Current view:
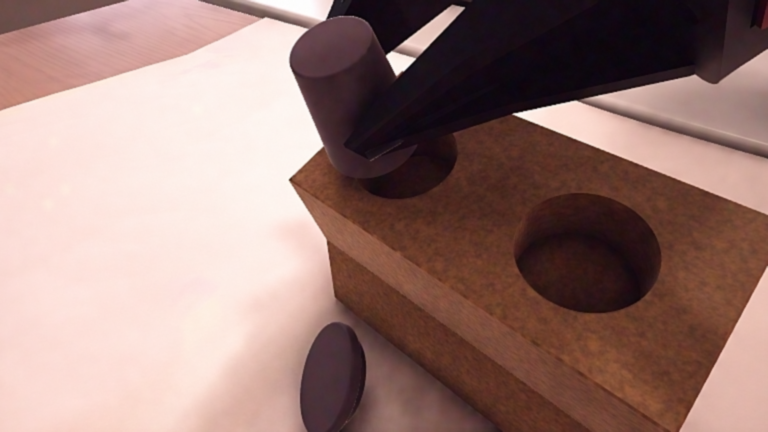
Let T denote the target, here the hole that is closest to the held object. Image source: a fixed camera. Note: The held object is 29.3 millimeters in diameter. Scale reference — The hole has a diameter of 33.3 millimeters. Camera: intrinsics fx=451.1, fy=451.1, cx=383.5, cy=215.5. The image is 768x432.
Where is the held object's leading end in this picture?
(373, 138)
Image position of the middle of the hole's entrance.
(403, 155)
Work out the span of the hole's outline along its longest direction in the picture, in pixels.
108
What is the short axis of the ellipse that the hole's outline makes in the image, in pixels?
80
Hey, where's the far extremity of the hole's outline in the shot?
(391, 119)
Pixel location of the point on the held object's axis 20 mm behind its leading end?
(350, 90)
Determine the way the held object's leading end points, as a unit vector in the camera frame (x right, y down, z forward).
[0.28, 0.49, 0.82]
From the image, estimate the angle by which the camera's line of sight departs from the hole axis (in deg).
42
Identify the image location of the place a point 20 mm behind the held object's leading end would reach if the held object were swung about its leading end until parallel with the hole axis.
(355, 86)
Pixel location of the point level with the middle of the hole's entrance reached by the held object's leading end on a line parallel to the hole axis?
(378, 154)
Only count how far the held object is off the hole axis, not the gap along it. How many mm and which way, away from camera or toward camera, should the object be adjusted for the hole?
3.4 mm toward the camera.
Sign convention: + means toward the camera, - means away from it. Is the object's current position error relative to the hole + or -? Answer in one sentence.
The error is -.
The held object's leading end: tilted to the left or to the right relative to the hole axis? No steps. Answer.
Right
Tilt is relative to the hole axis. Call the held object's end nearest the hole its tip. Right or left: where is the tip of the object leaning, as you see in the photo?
right
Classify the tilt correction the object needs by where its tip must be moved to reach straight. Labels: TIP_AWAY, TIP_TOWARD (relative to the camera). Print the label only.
TIP_TOWARD
